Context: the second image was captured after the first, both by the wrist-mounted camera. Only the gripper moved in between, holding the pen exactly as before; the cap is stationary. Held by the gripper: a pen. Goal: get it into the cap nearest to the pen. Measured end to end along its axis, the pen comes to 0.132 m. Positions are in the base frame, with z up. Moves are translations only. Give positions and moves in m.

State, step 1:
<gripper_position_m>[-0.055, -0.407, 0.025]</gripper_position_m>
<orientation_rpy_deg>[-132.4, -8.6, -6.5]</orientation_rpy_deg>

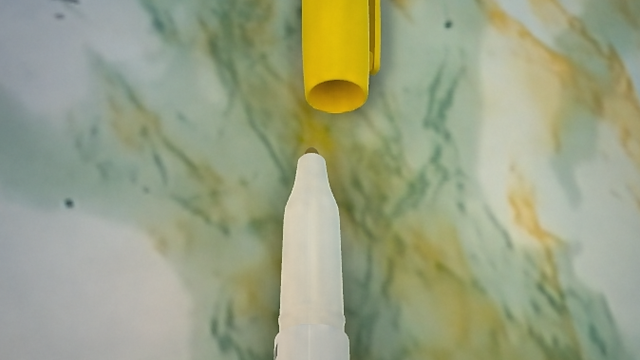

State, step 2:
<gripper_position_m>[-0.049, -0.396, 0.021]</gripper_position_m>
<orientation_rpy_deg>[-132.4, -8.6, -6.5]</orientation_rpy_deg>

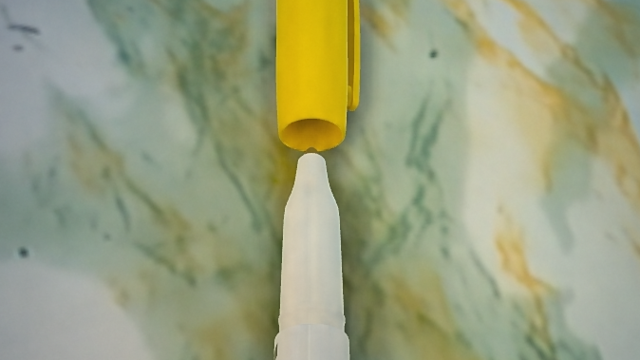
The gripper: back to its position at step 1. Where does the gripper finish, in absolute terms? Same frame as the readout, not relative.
[-0.055, -0.407, 0.025]
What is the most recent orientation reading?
[-132.4, -8.6, -6.5]
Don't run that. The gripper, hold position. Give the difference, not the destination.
[0.000, 0.000, 0.000]
